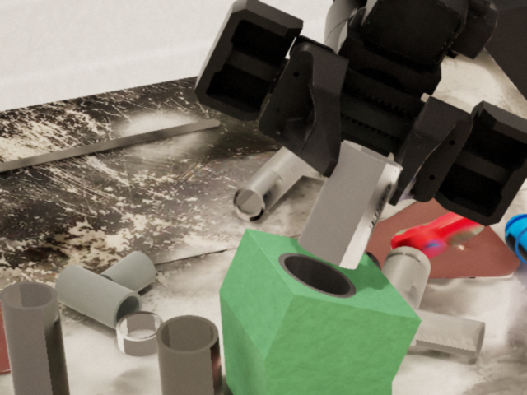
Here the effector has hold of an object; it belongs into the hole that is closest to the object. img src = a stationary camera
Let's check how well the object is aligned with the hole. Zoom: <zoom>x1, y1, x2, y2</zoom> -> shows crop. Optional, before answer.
<zoom>170, 10, 450, 290</zoom>
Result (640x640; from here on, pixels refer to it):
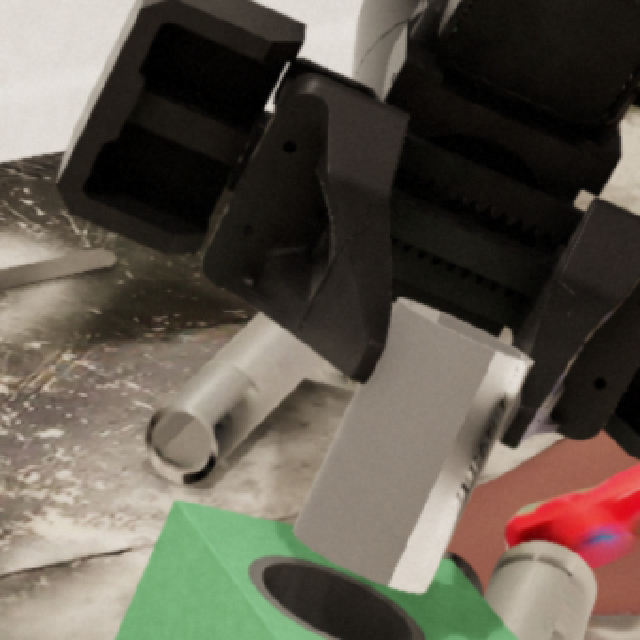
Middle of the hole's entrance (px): (338, 606)
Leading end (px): (359, 561)
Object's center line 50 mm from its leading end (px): (451, 361)
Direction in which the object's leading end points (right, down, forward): [-0.41, 0.90, 0.15]
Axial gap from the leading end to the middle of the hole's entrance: 16 mm
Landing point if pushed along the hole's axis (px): (332, 622)
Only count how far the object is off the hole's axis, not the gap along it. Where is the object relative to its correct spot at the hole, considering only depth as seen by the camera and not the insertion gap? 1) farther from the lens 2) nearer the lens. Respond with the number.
2
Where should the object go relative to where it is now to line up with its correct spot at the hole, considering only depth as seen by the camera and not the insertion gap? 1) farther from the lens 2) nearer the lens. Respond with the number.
1
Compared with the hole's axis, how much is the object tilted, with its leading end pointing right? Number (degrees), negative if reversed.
0
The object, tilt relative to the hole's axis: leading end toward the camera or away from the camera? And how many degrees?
Toward, 10 deg
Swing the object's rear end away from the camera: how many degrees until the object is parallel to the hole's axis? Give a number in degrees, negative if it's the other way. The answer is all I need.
-10
